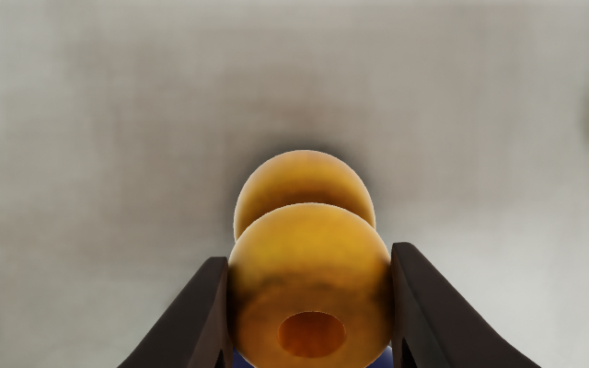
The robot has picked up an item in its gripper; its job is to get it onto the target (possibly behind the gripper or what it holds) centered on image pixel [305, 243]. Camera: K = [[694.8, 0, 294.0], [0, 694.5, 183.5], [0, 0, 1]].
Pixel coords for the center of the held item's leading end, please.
x=309, y=255
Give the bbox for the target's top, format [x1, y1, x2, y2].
[240, 183, 370, 299]
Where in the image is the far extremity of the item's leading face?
x=311, y=307
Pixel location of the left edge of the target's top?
x=239, y=246
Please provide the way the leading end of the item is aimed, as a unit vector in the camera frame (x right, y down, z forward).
[-0.01, -0.59, 0.81]
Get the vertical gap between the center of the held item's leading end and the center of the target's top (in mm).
11
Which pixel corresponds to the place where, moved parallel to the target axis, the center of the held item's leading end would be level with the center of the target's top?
x=307, y=230
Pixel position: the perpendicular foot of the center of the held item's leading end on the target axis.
x=306, y=270
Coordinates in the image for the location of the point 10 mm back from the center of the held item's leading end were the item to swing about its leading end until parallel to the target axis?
x=310, y=284
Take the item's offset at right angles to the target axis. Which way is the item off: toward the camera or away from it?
Toward the camera, 3 mm.
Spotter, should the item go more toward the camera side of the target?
No
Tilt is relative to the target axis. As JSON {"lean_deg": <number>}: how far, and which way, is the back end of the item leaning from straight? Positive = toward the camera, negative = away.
{"lean_deg": -14.2}
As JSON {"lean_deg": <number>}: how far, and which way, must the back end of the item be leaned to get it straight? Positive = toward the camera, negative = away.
{"lean_deg": 14.2}
